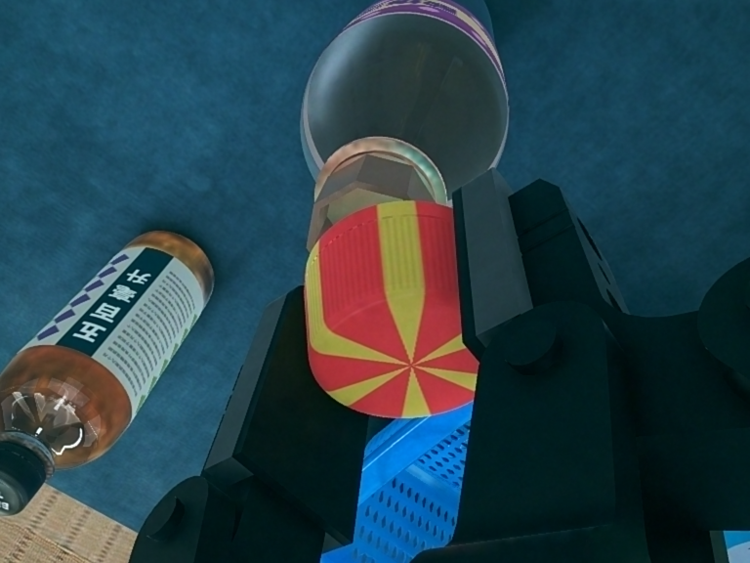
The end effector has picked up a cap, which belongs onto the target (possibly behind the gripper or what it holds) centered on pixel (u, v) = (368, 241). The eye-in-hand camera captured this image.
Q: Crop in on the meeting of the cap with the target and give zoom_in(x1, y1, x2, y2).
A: zoom_in(260, 50, 610, 400)
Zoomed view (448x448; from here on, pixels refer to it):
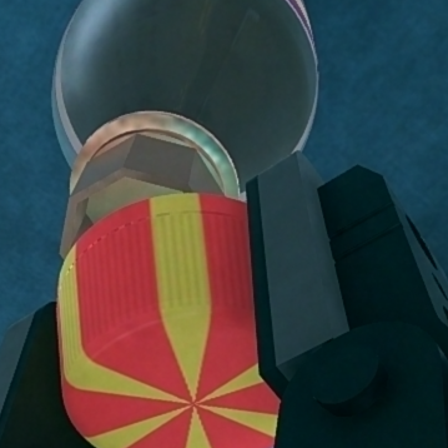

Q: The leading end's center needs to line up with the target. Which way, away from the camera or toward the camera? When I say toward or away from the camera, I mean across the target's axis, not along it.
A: Away

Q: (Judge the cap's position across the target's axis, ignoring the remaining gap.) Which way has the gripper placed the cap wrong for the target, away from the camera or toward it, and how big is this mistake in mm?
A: Toward the camera, 7.9 mm.

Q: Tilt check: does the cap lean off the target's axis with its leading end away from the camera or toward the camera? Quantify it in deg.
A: 11° toward

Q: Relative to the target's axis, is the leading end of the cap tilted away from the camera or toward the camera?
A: Toward

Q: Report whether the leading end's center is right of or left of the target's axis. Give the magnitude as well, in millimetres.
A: 7.6 mm right

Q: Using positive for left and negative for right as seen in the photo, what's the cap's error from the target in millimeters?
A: -7.6 mm

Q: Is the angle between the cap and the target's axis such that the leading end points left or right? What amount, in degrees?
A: 12° left

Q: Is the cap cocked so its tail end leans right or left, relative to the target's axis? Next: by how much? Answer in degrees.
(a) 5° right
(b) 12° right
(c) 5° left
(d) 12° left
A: b

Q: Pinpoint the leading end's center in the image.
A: x=182, y=291

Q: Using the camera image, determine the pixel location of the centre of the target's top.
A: x=138, y=245

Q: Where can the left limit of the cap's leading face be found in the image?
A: x=58, y=279

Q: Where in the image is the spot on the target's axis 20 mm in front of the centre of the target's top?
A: x=118, y=313

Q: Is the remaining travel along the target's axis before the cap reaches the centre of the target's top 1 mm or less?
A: No

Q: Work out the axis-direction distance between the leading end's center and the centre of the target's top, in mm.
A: 23.4

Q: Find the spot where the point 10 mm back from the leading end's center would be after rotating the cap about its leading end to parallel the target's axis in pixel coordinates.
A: x=174, y=336

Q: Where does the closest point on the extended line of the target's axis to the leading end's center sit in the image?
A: x=114, y=327

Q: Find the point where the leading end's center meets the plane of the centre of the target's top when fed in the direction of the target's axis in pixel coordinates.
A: x=196, y=212
